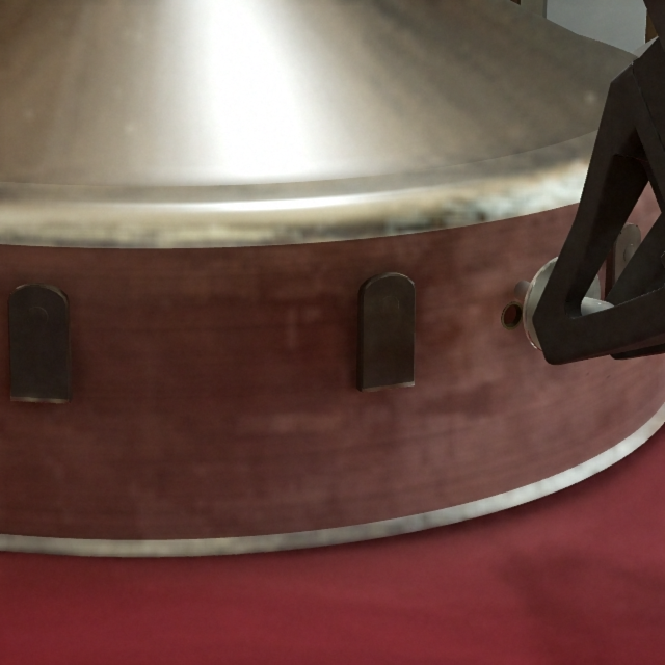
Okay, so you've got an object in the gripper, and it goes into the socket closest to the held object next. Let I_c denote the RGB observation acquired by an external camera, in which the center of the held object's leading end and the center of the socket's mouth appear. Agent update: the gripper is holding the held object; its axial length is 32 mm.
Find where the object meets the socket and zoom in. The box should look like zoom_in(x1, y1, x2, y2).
zoom_in(470, 230, 590, 350)
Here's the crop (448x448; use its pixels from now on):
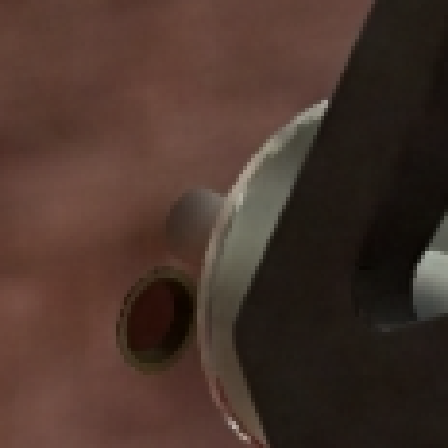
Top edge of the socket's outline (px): (176, 280)
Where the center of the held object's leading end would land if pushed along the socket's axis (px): (182, 221)
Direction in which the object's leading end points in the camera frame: [-0.60, -0.25, 0.76]
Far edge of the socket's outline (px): (189, 331)
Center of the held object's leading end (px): (192, 225)
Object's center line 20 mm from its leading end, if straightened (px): (383, 295)
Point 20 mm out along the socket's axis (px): (350, 393)
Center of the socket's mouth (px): (160, 321)
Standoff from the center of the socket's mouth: 1.0 mm
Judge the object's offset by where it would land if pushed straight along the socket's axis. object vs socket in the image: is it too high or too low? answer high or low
high
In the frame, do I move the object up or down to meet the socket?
down
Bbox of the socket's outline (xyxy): [129, 279, 192, 362]
